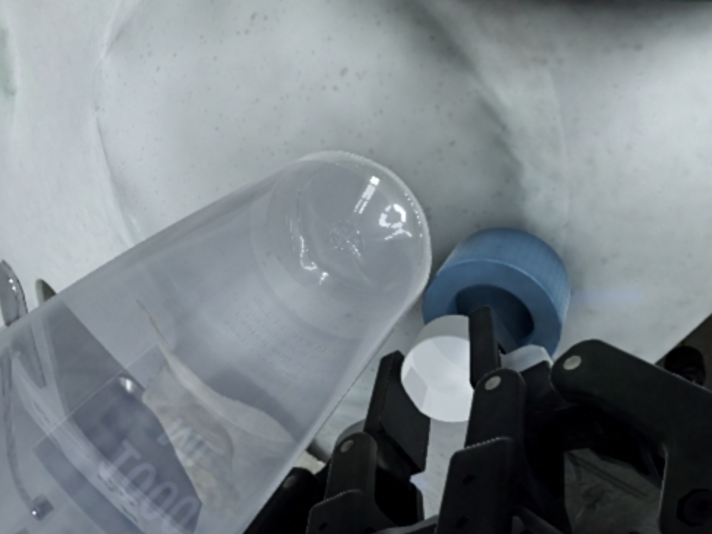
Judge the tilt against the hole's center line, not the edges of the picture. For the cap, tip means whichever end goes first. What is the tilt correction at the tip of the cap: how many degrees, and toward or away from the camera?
18° toward the camera
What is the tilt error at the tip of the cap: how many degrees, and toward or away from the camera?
18° away from the camera
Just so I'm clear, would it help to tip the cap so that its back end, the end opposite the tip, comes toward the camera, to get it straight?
No
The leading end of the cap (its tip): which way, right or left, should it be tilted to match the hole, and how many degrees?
Right, 5°
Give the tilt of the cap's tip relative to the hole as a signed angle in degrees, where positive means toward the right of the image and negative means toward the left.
-5°
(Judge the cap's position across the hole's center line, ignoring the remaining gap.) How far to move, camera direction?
10.9 mm toward the camera.
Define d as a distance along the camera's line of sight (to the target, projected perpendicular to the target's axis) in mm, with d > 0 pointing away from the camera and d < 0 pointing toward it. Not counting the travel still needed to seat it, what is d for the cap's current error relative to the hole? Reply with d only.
10.9
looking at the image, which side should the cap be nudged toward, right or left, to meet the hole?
right
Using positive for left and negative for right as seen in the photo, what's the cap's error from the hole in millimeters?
+4.9 mm
